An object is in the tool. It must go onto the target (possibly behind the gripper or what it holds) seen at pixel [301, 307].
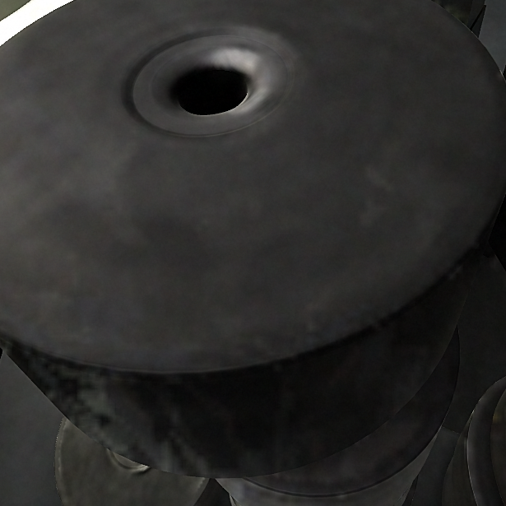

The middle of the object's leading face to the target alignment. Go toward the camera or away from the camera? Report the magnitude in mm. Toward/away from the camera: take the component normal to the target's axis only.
10.0 mm away
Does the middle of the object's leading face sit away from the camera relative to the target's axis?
No
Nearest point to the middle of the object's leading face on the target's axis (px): x=294, y=173
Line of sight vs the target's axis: 26.6°
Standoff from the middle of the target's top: 66.4 mm
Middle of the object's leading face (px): x=234, y=213
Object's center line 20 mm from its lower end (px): x=223, y=154
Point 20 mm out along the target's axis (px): x=299, y=274
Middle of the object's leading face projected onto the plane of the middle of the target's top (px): x=257, y=342
